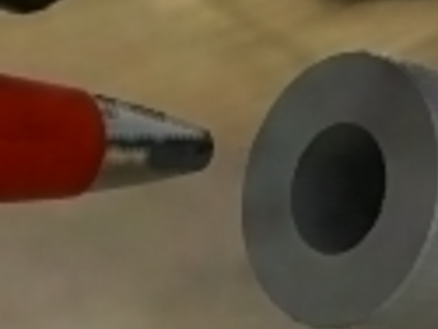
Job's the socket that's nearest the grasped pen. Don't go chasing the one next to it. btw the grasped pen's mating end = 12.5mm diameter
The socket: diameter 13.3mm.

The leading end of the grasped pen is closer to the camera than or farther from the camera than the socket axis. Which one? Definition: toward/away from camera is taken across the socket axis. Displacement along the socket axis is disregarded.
Farther
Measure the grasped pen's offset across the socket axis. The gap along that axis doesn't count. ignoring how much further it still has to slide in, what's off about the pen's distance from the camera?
it's too far
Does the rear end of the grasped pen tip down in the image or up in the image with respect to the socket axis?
Down
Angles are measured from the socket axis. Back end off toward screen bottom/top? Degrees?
Toward screen bottom, 6°
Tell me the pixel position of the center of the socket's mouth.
[337, 188]
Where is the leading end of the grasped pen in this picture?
[203, 149]
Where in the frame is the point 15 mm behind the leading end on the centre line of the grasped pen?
[72, 142]
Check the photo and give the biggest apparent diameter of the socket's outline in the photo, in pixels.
133 px
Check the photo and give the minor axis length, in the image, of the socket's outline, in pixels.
93 px
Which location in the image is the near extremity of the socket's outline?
[384, 197]
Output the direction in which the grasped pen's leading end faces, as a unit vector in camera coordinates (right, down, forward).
[0.60, 0.06, 0.80]
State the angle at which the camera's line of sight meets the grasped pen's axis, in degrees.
51°
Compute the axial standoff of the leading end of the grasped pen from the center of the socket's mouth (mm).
12.5 mm
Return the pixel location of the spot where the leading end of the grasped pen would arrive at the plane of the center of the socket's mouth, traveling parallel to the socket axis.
[298, 167]
